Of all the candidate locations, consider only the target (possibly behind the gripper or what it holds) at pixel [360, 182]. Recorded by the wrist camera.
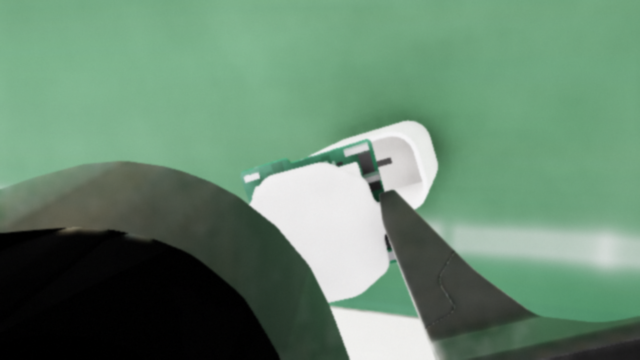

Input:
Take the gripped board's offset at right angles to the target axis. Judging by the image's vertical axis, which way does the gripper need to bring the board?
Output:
Up
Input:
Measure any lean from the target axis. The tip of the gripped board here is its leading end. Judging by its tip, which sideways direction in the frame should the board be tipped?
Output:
Right
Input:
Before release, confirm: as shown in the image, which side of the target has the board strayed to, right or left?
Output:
Left
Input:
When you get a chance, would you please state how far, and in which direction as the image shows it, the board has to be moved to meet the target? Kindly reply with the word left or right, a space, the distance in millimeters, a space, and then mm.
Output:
right 2.0 mm
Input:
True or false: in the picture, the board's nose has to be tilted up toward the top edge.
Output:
False
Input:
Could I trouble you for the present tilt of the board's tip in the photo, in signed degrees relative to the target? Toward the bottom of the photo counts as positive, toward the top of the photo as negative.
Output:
-6.5°
